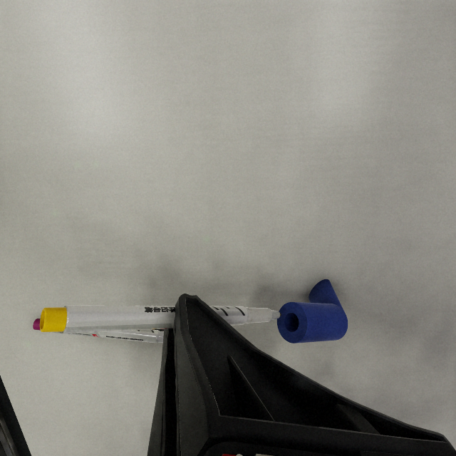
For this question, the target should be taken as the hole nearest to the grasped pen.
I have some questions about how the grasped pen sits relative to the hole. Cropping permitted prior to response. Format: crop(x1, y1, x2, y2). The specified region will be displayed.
crop(240, 280, 340, 380)
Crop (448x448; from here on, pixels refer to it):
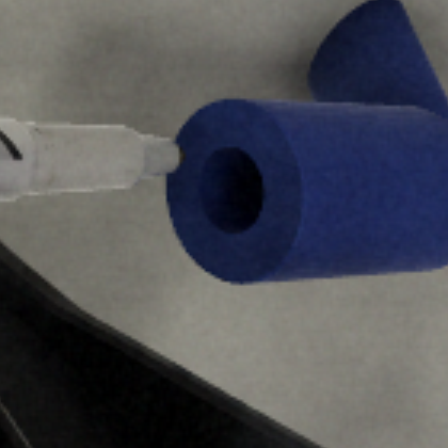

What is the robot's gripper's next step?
Move the grasped pen 4.5 mm down in the image and 6.5 mm towards the camera. Then slide it straight in.
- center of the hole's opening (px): [230, 189]
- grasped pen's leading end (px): [181, 155]
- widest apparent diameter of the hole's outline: 87 px
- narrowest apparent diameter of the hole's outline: 64 px
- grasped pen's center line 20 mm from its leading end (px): [76, 157]
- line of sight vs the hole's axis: 40°
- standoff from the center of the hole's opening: 2.4 mm
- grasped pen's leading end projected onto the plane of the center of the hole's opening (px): [192, 155]
